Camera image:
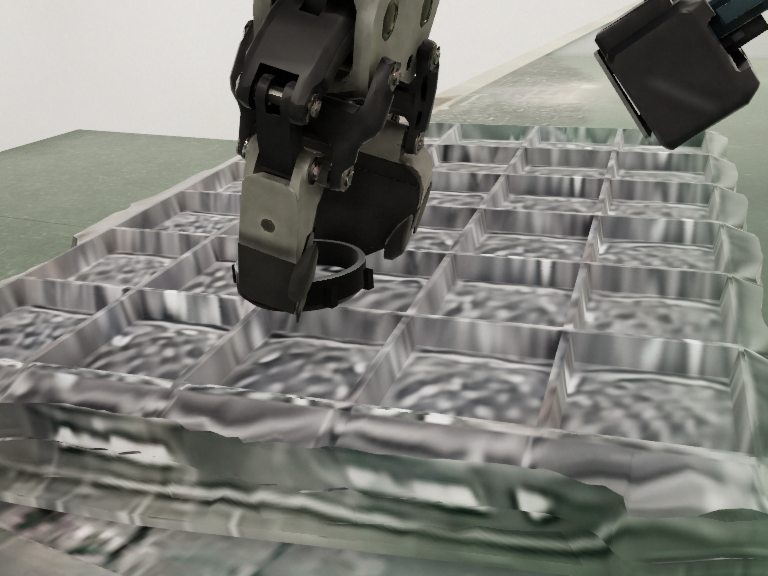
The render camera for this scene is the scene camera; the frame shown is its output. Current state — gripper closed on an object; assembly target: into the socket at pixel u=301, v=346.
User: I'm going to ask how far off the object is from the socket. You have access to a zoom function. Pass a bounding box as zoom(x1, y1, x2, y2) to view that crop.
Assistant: zoom(60, 110, 460, 510)
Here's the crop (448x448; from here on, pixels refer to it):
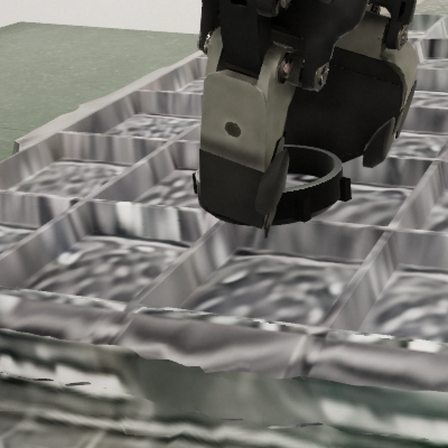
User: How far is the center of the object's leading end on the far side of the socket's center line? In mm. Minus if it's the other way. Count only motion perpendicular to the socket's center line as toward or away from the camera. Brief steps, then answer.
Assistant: Lower end at [272, 201], socket at [270, 264]
Gap along the axis ≈ 12.2 mm
Pushed straight in, it lands at [274, 236]
Its miss has a component of 28.0 px away from the camera
Scale that way ≈ 1.31 px/mm
Offset = 28.0 / 1.31 = 21.4 mm
Final answer: 21.4
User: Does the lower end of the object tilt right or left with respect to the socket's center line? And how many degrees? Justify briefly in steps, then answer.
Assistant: Lower end at [272, 201]
10 mm back along its center line: [269, 172]
If it were straight, that would be at [269, 173]
The difference has a component of 0.2 px left
At about 3.12 px/mm, that's 0.2 / 3.12 = 0.1 mm
Its tail end leans asin(0.1 / 10) = 1° that way, so its lower end points right
Final answer: 1° right
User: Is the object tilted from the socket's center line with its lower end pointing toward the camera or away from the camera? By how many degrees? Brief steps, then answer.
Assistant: If it were straight, the object would be seen about 68° from end-on
It's seen about 69° from end-on
Its tail end leans 69 - 68 = 1° away from the camera, so its lower end points toward the camera
Final answer: 1° toward
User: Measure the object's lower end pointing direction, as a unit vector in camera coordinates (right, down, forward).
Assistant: [0.04, 0.93, 0.36]
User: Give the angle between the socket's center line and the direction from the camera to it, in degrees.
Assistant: 64
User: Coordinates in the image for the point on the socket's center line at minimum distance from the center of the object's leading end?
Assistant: [267, 228]
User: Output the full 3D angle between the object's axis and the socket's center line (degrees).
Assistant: 1
